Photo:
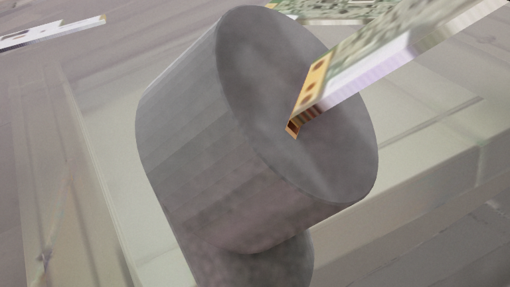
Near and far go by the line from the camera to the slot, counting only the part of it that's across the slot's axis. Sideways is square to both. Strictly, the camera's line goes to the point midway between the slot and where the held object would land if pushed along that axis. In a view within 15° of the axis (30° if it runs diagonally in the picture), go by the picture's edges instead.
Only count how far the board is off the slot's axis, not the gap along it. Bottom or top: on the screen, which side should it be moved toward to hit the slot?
bottom
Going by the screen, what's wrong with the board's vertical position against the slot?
It's high
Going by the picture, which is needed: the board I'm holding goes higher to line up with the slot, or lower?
lower
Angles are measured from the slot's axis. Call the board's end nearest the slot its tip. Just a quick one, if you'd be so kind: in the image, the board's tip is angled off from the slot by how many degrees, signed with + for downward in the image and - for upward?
-2.9°
